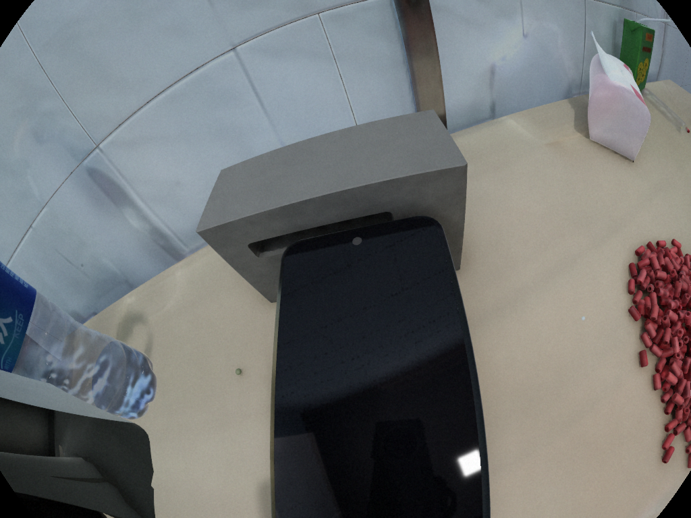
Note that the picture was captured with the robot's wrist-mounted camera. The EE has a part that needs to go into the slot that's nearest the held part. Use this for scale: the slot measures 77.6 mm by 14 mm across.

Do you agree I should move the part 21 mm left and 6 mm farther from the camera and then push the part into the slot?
No. Swing the part's tail end 2.0° closer to the camera, pivoting on its leading end. Then make that move, and push it straight in.

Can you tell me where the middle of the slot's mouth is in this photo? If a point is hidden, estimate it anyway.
(317, 236)

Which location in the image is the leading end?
(359, 234)

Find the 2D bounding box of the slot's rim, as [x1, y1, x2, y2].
[245, 210, 395, 258]

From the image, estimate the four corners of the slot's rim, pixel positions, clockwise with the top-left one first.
(245, 244), (391, 210), (395, 229), (258, 258)

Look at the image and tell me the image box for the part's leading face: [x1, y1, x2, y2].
[289, 211, 429, 253]

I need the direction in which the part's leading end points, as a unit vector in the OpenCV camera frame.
[-0.03, -0.83, 0.55]

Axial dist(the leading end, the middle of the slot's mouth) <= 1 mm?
no

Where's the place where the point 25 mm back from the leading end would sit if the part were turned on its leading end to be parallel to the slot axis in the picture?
(363, 278)

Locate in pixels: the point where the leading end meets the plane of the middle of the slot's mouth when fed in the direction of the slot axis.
(358, 227)

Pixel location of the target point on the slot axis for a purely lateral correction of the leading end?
(317, 242)
